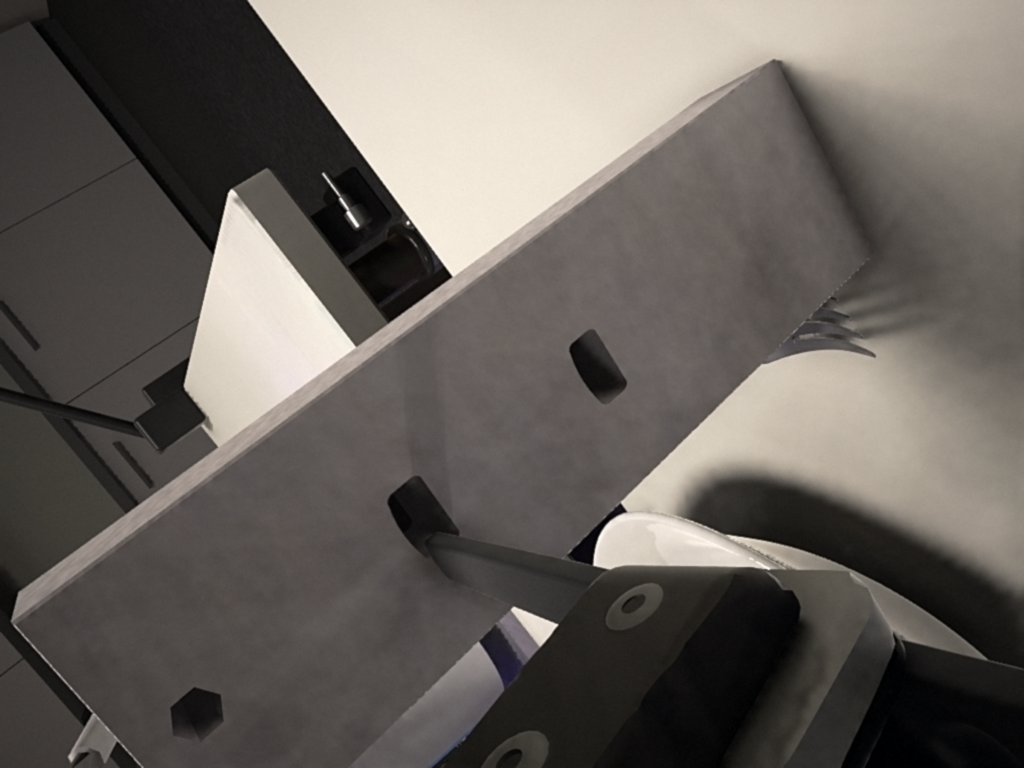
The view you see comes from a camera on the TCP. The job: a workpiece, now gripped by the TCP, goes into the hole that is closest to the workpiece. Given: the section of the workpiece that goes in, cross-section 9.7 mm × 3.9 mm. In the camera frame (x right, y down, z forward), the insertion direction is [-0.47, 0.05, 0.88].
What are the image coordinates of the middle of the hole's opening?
[422, 519]

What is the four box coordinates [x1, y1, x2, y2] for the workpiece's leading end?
[421, 531, 460, 578]

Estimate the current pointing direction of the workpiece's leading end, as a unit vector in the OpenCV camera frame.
[-0.45, 0.05, 0.89]

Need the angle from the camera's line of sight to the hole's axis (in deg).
23°

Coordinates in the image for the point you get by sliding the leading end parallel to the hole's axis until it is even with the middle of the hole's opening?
[437, 554]

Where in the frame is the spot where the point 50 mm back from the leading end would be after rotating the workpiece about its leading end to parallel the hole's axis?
[604, 607]

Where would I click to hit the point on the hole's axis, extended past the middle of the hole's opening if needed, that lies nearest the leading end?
[425, 520]

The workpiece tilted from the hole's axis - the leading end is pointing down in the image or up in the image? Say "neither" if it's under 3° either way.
neither

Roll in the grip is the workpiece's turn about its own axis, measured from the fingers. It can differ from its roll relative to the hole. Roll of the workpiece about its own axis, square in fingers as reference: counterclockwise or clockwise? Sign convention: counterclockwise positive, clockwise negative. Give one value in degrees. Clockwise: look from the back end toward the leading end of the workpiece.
-1

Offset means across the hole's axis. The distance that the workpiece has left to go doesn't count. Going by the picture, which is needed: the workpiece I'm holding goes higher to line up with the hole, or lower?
higher

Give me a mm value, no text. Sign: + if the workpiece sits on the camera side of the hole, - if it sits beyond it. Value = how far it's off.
-4.5

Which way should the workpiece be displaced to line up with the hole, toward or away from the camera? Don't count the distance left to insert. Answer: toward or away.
toward

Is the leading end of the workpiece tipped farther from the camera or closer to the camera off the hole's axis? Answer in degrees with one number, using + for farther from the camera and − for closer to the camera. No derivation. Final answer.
1
